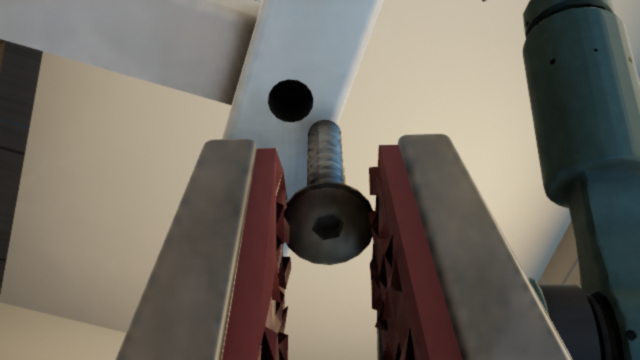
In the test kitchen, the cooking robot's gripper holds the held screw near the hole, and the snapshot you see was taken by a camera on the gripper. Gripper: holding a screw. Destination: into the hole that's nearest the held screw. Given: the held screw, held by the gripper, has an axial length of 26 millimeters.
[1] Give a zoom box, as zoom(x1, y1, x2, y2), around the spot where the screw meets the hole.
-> zoom(200, 10, 460, 270)
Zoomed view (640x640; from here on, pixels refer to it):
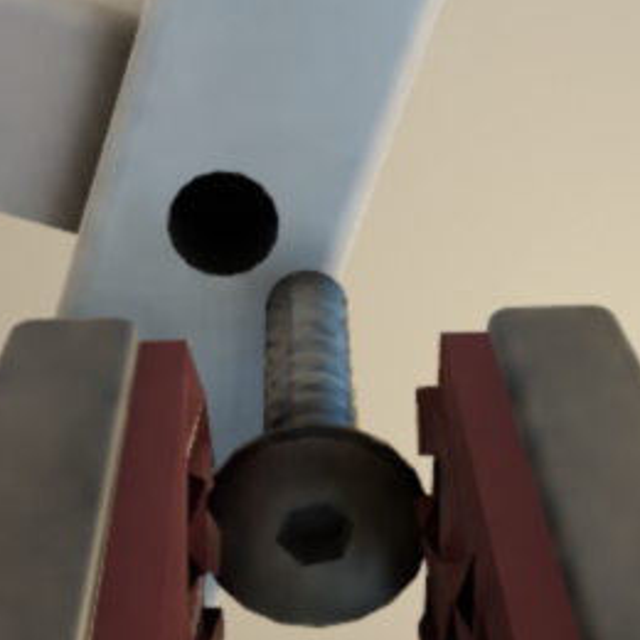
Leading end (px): (306, 304)
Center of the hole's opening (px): (223, 224)
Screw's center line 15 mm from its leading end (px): (311, 422)
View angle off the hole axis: 20.7°
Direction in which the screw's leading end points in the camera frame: [-0.01, -0.45, 0.89]
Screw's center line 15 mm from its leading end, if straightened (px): (313, 424)
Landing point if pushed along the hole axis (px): (306, 293)
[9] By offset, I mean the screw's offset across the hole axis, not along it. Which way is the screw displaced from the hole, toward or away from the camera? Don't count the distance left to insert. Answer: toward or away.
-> away
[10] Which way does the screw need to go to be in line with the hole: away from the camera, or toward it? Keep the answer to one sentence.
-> It needs to go toward the camera.
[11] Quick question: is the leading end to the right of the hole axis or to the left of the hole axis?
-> Right
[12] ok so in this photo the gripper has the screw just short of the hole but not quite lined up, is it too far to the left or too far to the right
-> too far to the right
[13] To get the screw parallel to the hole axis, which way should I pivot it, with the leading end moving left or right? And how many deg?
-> Left, 0.4°
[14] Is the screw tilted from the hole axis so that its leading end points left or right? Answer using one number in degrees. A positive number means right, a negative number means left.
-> 0.4
